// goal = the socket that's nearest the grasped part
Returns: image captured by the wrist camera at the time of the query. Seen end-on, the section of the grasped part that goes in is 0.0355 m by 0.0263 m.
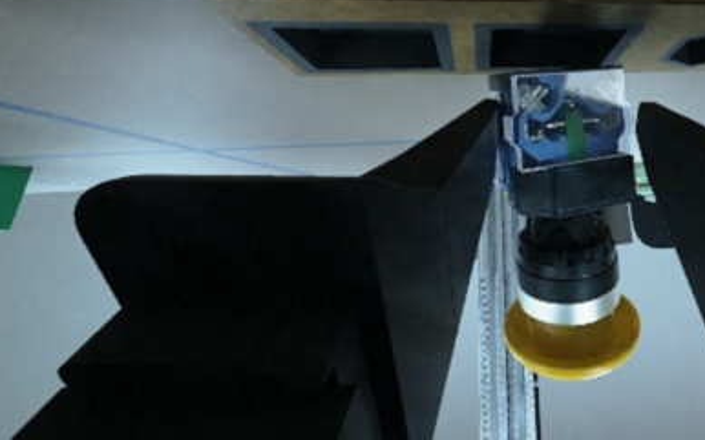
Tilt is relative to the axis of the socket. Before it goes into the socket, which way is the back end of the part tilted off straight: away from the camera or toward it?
The back end is tilted 19° away from the camera.
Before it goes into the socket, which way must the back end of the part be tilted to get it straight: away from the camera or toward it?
The back end must be tilted 19° toward the camera.
